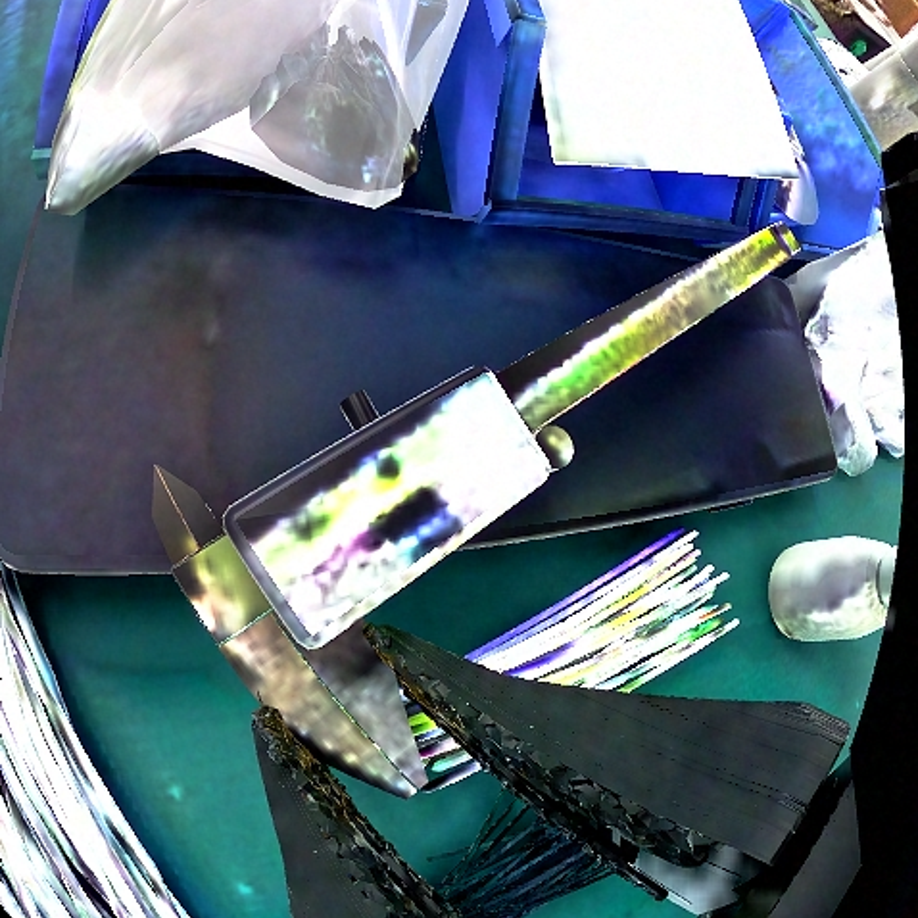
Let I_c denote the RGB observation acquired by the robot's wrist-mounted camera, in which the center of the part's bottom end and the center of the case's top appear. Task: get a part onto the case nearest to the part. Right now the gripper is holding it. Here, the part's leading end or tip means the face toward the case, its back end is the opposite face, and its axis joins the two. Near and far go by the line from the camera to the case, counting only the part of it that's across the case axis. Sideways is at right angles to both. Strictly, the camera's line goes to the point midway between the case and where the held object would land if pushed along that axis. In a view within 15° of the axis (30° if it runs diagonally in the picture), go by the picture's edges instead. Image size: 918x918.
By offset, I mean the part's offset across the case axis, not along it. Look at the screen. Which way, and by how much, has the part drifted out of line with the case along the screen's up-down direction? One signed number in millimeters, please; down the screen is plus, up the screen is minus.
+13.6 mm
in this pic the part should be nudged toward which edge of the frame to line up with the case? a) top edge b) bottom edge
a
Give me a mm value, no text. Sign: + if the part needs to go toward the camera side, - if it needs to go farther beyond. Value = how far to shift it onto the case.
12.2
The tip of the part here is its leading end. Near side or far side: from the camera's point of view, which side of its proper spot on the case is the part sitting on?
Far side
